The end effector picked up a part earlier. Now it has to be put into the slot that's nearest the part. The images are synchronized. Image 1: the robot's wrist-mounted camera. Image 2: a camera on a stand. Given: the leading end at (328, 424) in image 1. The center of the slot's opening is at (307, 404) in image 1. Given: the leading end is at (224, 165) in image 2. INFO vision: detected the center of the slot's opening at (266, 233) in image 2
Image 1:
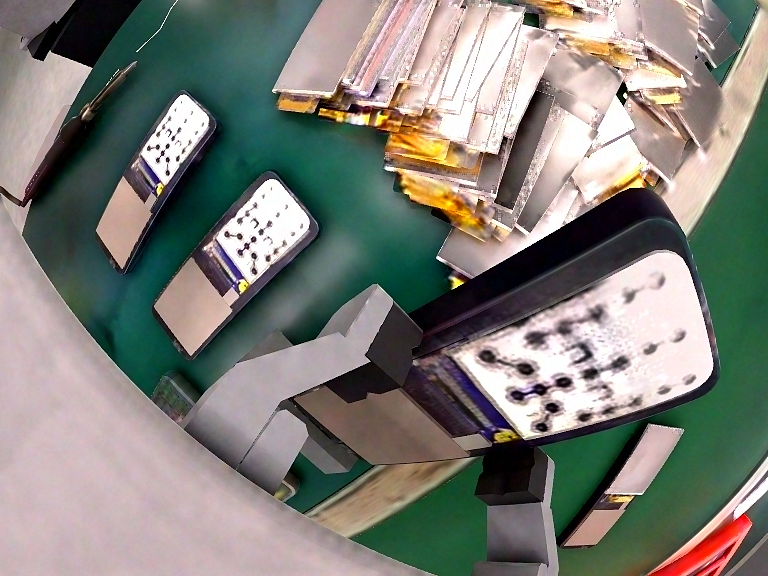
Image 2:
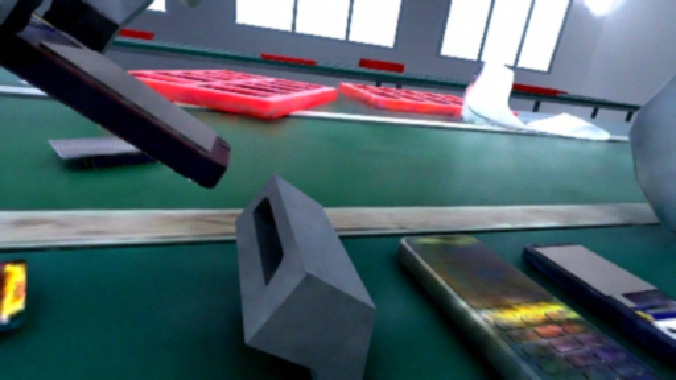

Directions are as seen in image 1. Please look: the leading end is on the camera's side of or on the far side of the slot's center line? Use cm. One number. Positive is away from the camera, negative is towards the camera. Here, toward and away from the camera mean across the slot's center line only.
-0.76

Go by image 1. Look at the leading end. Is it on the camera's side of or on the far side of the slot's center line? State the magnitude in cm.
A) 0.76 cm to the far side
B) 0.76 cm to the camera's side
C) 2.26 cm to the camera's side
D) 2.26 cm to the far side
B

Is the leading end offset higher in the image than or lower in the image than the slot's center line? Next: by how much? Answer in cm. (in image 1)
1.20 cm lower

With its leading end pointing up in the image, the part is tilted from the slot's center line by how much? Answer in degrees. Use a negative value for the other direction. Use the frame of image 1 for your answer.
6

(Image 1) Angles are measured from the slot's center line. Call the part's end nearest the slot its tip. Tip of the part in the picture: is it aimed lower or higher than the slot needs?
higher

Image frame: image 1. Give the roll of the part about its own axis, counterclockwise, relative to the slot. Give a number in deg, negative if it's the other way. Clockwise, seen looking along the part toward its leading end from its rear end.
5

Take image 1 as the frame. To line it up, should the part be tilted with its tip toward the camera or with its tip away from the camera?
Tilt it 4° with its tip away from the camera.

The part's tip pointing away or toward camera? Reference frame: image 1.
toward
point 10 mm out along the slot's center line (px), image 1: (315, 400)
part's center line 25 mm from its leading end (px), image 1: (364, 417)
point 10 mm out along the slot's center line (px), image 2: (244, 221)
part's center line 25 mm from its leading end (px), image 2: (160, 123)
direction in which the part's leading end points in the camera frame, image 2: [0.76, 0.54, 0.36]
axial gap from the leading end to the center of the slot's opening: 2.64 cm
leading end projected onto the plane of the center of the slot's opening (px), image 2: (281, 201)
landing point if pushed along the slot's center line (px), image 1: (306, 433)

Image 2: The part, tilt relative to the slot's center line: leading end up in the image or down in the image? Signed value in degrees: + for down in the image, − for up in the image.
1
